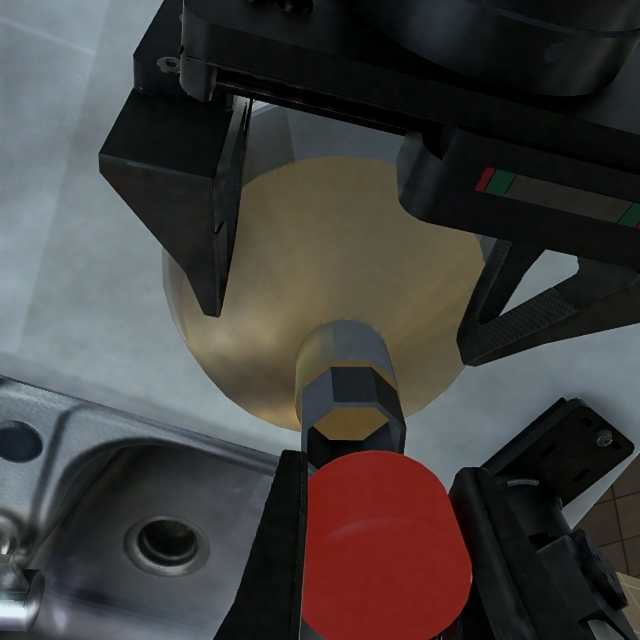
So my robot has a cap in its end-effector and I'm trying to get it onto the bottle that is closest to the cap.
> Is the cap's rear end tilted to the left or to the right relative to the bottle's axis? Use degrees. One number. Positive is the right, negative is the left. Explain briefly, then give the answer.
Leading end at (370, 511)
20 mm back along its center line: (382, 591)
If it were straight, that would be at (383, 597)
The difference has a component of 0.1 px to the left
At about 5.79 px/mm, that's 0.1 / 5.79 = 0.0 mm
Its rear end leans asin(0.0 / 20) = 0° that way
=> 0
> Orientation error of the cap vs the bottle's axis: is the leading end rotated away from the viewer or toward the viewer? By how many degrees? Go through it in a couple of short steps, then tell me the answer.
Leading end at (370, 511)
20 mm back along its center line: (382, 591)
If it were straight, that would be at (383, 597)
The difference has a component of 5.8 px toward the viewer
At about 3.95 px/mm, that's 5.8 / 3.95 = 1.5 mm
Its rear end leans asin(1.5 / 20) = 4° that way, so its leading end points away from the viewer
=> away, 4°
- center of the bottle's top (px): (353, 445)
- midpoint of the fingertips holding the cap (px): (379, 472)
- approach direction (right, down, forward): [-0.03, -0.44, 0.90]
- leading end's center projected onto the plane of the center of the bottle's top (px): (360, 445)
